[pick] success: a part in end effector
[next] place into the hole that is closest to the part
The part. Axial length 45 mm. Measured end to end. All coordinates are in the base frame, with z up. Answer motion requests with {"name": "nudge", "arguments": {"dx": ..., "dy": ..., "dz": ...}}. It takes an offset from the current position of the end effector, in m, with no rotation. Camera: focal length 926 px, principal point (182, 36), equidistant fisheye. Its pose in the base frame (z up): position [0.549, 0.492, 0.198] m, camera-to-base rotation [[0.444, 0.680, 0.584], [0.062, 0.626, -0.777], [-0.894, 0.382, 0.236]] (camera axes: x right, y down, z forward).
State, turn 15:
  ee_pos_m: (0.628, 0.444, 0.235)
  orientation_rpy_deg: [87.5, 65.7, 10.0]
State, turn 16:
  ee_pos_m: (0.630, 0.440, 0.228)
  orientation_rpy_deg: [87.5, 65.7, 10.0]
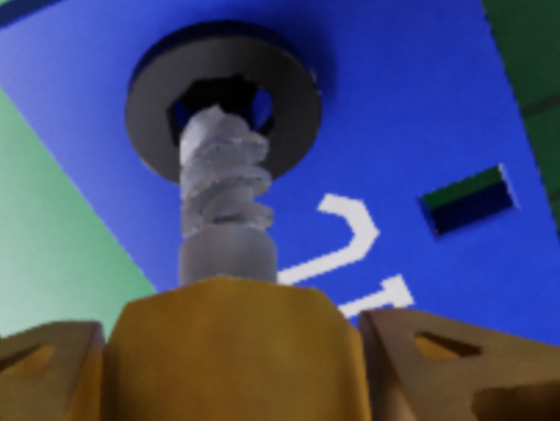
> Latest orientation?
[87.5, 65.7, 10.0]

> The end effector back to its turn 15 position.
{"name": "nudge", "arguments": {"dx": -0.002, "dy": 0.004, "dz": 0.007}}

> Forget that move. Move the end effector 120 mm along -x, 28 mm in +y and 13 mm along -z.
{"name": "nudge", "arguments": {"dx": -0.120, "dy": 0.028, "dz": -0.013}}
